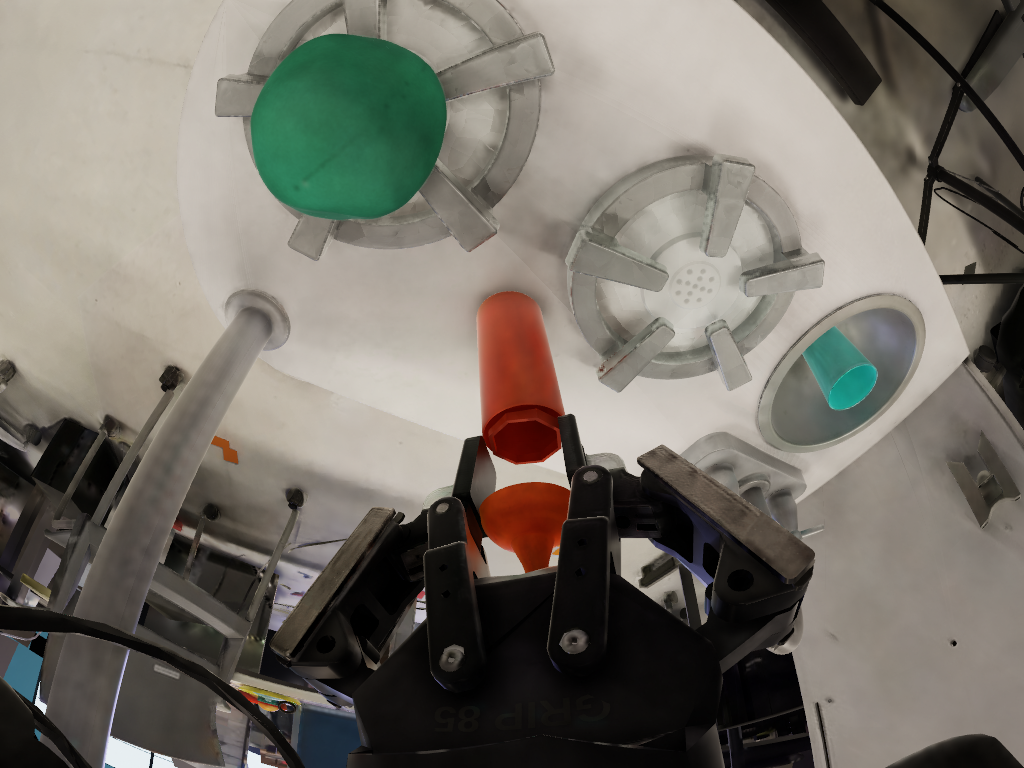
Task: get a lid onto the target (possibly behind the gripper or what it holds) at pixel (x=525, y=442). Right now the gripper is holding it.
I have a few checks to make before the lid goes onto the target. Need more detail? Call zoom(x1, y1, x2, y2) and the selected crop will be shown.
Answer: zoom(420, 360, 640, 580)
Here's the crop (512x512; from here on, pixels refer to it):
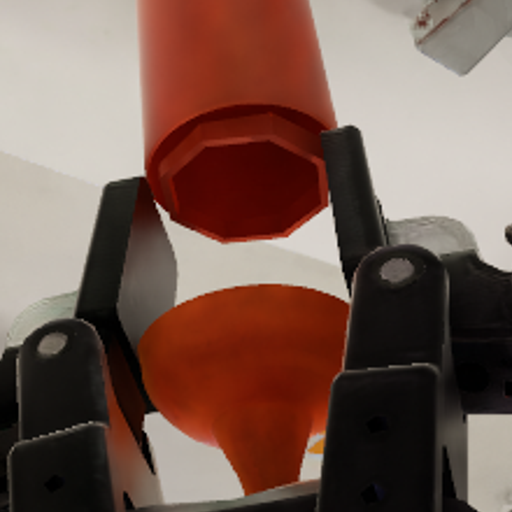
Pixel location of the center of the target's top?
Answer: [246, 192]
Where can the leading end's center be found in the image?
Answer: [254, 351]
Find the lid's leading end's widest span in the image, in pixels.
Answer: 235 px
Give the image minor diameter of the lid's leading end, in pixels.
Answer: 128 px
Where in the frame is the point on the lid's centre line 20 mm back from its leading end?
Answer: [262, 468]
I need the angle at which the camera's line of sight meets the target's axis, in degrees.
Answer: 51°
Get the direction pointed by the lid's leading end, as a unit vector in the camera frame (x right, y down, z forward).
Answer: [-0.04, -0.64, 0.77]
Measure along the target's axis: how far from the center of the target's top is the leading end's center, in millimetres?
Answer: 31 mm
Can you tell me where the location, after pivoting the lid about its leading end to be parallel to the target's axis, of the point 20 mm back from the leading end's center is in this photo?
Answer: [259, 472]
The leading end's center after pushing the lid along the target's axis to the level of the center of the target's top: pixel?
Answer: [247, 195]
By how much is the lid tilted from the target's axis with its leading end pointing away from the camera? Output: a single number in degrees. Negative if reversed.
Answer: 3
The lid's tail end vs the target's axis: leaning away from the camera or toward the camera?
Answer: Toward
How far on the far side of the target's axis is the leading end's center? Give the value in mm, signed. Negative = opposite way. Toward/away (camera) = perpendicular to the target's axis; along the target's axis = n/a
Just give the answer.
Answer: 1
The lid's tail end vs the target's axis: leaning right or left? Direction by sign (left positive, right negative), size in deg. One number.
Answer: -1
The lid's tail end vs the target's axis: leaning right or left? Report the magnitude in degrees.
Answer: Right, 1°
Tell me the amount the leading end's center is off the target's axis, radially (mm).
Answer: 1 mm
